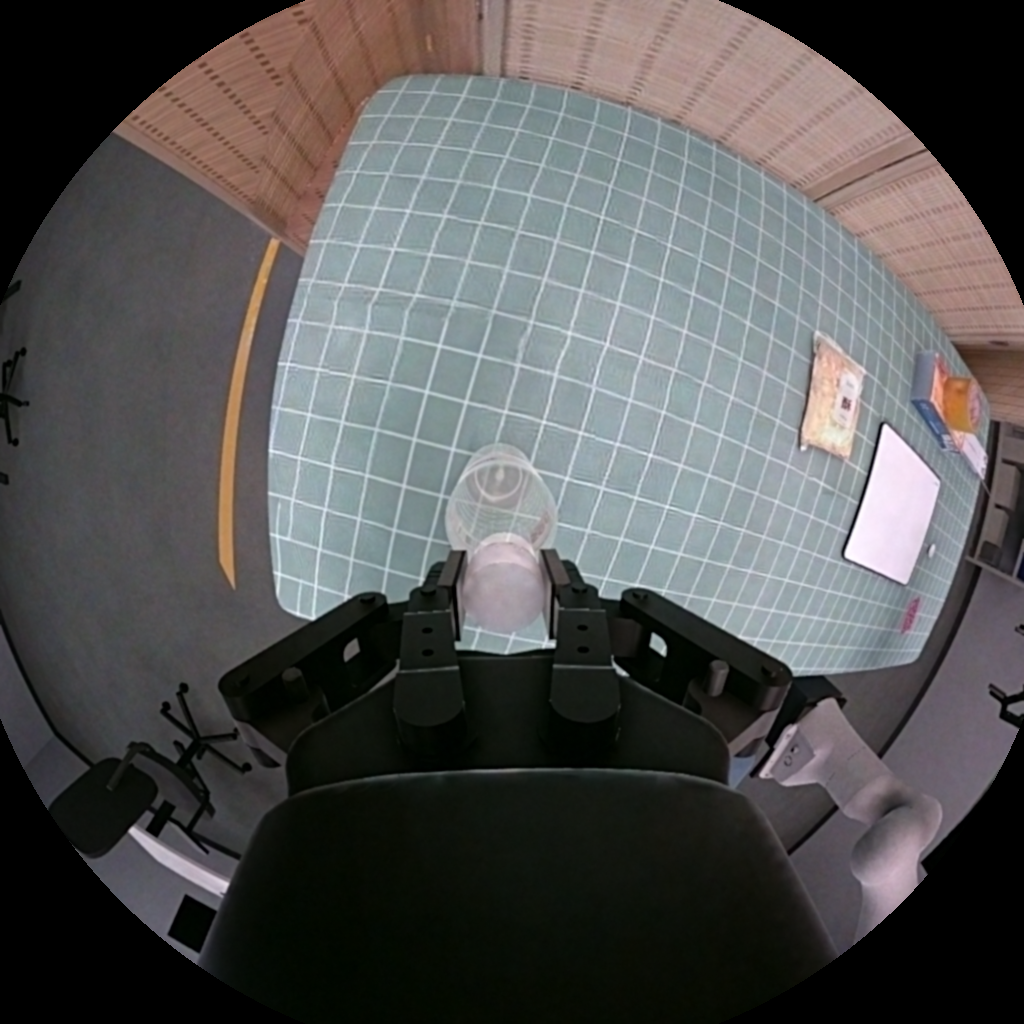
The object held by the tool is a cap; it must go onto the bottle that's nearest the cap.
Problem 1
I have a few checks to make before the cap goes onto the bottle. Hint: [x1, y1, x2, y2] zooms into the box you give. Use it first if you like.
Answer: [450, 520, 600, 670]
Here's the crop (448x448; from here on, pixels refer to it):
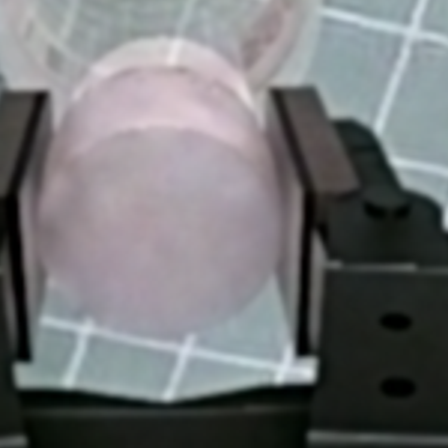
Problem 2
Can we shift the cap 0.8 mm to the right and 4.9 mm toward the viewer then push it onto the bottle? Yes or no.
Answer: Yes. It's already straight, so go ahead.
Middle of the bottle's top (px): [162, 124]
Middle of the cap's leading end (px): [159, 167]
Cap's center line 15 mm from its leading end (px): [160, 216]
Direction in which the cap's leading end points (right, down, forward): [-0.03, -0.26, 0.96]
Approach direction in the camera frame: [-0.04, -0.26, 0.96]
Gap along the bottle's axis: 3.7 mm
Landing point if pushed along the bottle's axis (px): [158, 156]
